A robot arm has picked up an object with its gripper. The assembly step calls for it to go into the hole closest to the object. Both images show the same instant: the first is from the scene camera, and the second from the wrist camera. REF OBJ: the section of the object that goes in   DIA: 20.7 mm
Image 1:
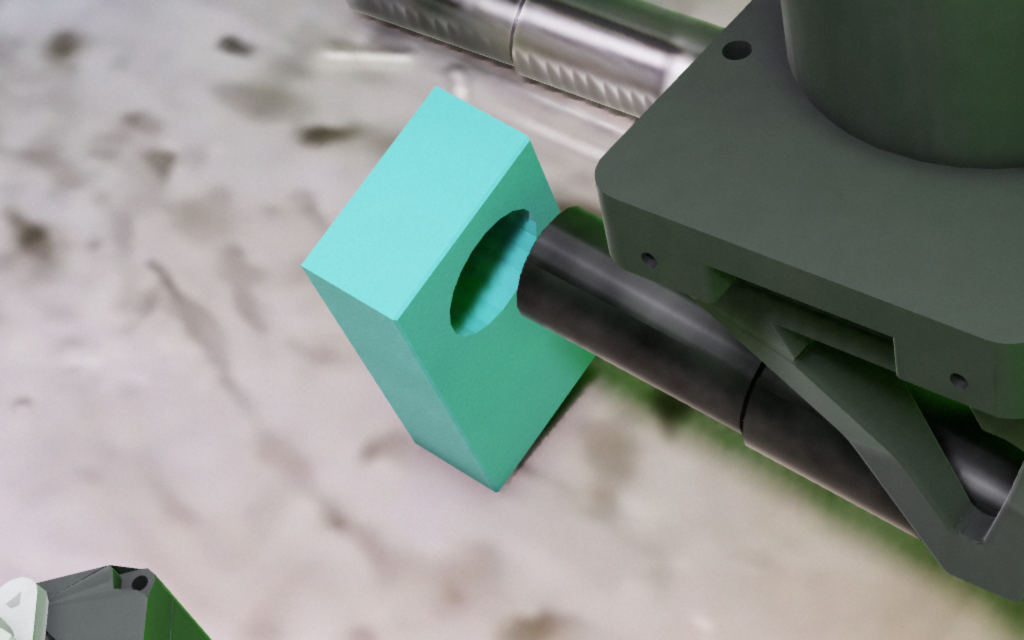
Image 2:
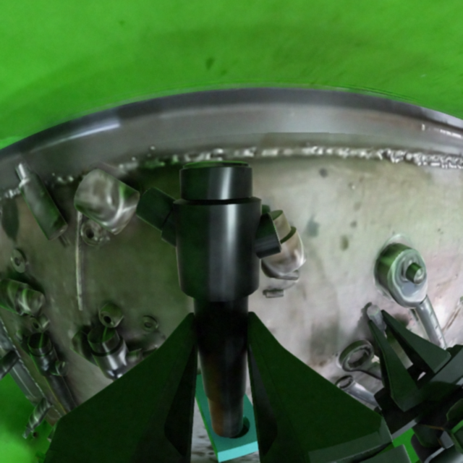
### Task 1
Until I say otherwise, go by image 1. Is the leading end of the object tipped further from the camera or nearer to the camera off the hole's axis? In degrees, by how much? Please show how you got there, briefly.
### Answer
Leading end at (549, 260)
50 mm back along its center line: (801, 393)
If it were straight, that would be at (797, 399)
The difference has a component of 0.3 px further from the camera
At about 1.81 px/mm, that's 0.3 / 1.81 = 0.2 mm
Its tail end leans asin(0.2 / 50) = 0° that way
=> 0°
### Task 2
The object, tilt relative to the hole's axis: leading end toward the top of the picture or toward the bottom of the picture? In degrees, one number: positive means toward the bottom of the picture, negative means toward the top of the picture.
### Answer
2
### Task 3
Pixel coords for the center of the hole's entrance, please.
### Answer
(493, 272)
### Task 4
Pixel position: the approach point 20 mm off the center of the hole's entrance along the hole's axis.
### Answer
(588, 326)
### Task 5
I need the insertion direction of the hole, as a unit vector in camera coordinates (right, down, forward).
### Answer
[-0.80, -0.46, 0.39]
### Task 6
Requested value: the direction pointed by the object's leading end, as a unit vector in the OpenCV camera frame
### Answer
[-0.81, -0.44, 0.39]
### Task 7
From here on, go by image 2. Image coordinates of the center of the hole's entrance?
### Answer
(233, 425)
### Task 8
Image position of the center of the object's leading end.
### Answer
(227, 425)
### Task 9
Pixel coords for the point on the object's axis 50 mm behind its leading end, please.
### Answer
(224, 384)
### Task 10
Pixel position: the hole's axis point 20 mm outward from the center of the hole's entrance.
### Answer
(233, 411)
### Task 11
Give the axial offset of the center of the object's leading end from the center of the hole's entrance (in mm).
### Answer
8.8 mm
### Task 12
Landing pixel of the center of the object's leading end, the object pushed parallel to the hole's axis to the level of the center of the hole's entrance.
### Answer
(227, 431)
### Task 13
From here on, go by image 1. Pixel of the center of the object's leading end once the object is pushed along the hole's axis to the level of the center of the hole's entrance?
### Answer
(507, 236)
